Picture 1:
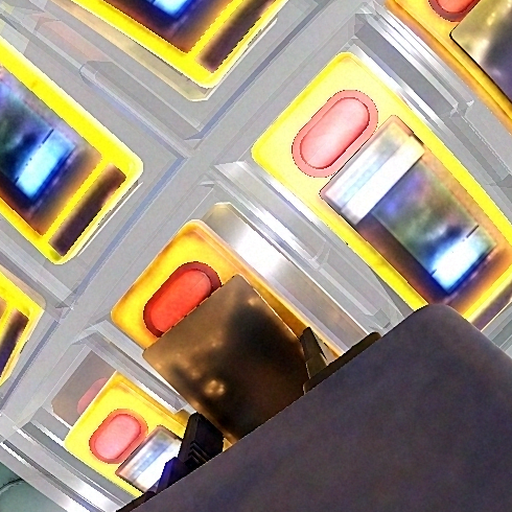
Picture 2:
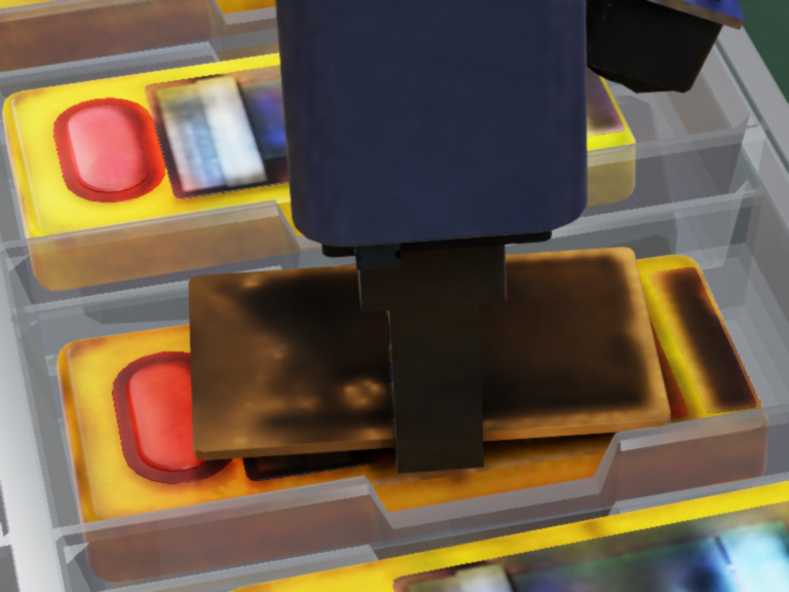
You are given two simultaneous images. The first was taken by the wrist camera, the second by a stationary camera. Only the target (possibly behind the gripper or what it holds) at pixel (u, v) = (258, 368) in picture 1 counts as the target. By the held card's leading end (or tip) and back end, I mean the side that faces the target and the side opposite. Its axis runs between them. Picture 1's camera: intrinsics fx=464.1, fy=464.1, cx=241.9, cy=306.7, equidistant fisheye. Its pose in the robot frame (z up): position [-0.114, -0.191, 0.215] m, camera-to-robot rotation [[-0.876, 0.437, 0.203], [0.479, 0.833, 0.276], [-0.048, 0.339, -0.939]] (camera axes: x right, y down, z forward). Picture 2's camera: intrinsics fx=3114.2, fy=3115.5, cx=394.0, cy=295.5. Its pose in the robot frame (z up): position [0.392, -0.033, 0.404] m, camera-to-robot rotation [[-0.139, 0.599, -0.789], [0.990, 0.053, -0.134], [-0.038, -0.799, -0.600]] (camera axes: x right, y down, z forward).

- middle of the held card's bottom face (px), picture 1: (257, 387)
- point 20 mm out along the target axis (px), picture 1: (257, 391)
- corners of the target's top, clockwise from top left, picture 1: (190, 219), (399, 411), (310, 481), (105, 317)
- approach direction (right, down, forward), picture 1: [0.05, -0.34, 0.94]
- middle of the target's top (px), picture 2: (405, 380)
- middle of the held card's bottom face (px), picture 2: (422, 353)
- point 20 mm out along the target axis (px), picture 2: (401, 296)
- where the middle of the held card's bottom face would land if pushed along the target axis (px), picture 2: (423, 389)
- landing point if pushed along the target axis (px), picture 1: (257, 377)
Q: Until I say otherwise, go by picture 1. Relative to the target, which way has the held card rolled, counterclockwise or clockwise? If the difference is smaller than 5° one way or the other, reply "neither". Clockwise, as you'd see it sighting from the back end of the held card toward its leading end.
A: clockwise
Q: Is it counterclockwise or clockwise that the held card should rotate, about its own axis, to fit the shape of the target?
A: counterclockwise
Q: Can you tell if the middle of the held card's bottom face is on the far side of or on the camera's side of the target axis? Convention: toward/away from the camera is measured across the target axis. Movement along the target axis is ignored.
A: far side
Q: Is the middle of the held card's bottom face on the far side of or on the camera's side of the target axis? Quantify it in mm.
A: 4.5 mm to the far side
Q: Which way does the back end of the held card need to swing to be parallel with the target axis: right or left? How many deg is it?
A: 1° left
